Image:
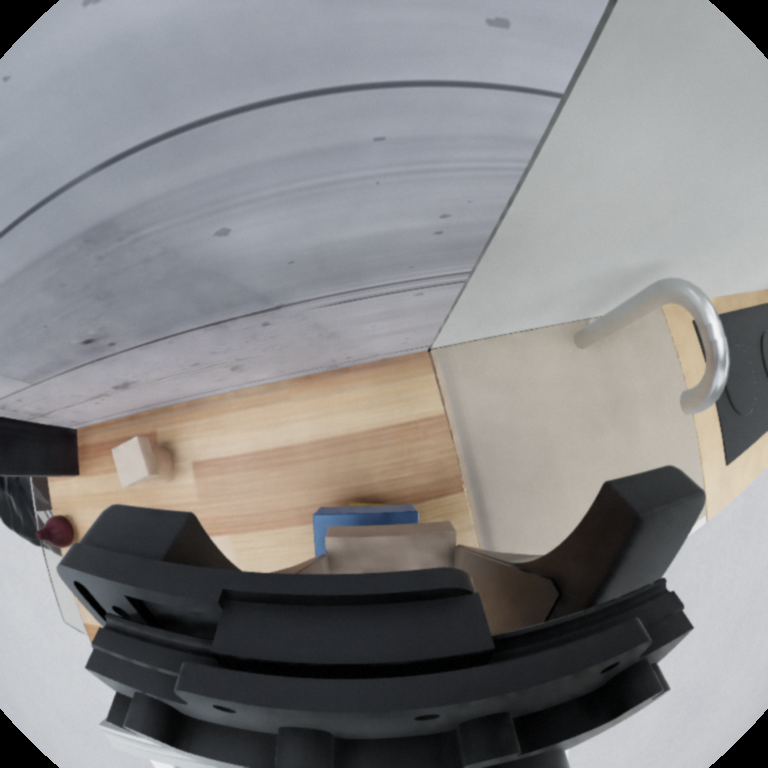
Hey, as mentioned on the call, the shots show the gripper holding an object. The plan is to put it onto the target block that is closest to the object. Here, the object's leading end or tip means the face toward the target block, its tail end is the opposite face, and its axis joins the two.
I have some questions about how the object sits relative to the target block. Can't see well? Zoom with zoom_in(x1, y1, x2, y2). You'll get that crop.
zoom_in(250, 370, 540, 660)
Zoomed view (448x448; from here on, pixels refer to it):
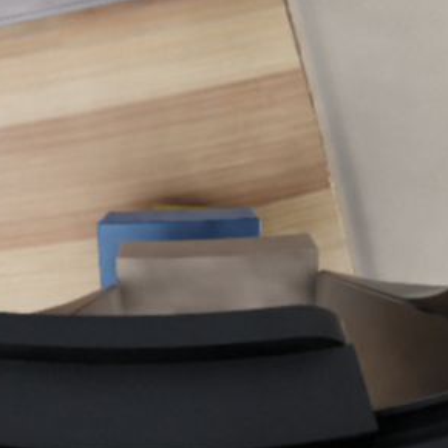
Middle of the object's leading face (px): (217,279)
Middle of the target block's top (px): (179,259)
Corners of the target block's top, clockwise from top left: (95,221), (260,217), (262,292), (100,296)
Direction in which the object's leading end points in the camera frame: [-0.04, 0.04, 1.00]
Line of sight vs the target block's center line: 14.4°
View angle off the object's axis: 25.4°
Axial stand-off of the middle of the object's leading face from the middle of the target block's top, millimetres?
Unclear from nearly end-on: about 5 to 26 mm. A side view would settle it.
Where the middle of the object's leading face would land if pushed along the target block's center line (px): (213,262)
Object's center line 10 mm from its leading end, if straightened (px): (219,288)
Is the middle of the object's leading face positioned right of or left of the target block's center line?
Right
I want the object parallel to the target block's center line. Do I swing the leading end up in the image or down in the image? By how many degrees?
Down, 8.7°
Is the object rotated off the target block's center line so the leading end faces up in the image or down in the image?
Up
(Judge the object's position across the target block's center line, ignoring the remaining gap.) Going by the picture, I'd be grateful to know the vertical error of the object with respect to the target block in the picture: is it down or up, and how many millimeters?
Down, 1.3 mm
